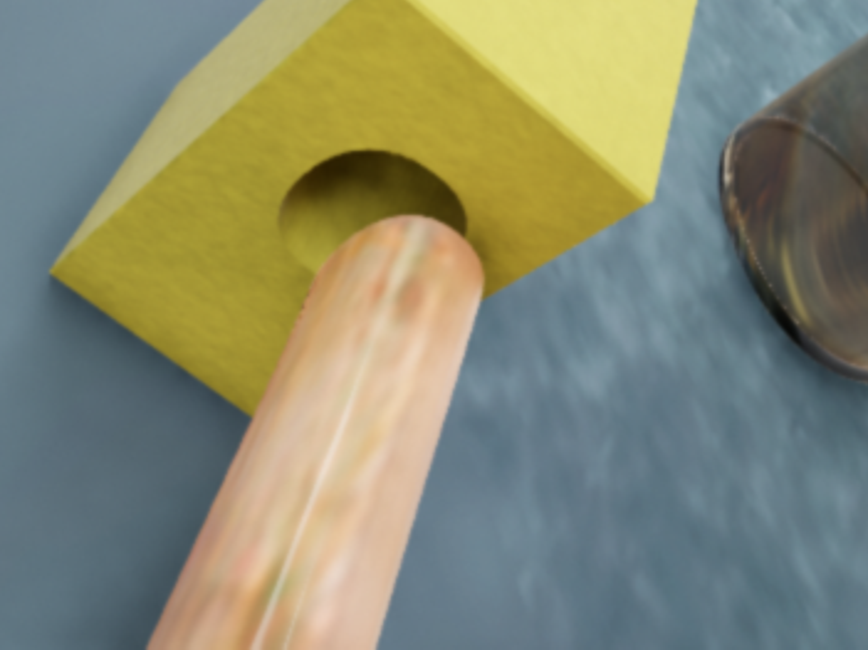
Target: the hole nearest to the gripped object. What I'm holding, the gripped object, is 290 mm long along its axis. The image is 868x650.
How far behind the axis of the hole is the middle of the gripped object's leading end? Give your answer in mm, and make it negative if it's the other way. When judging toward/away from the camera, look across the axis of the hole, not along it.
4.6

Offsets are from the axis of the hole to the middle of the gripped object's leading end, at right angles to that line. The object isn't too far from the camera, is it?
Yes, it is.

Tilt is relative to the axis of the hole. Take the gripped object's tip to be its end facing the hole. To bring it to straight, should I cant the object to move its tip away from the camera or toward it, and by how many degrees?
Tip toward the camera, 13°

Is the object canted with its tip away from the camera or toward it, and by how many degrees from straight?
Tip away from the camera, 13°

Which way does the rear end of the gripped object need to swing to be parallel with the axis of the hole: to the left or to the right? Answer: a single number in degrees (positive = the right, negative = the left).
-1

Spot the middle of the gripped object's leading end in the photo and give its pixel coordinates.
(397, 284)

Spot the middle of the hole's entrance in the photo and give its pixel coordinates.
(369, 225)

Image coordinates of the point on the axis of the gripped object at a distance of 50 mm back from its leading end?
(297, 555)

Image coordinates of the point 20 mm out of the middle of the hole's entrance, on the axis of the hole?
(322, 330)

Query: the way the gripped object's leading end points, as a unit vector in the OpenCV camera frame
[0.17, -0.45, 0.88]

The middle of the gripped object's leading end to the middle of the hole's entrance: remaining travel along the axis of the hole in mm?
4.3 mm

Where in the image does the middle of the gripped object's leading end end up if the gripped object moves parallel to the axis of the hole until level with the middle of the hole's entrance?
(406, 262)

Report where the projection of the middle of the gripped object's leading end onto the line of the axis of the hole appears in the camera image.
(360, 246)

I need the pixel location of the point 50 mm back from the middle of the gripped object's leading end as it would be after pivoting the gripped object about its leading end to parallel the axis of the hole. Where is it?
(268, 602)
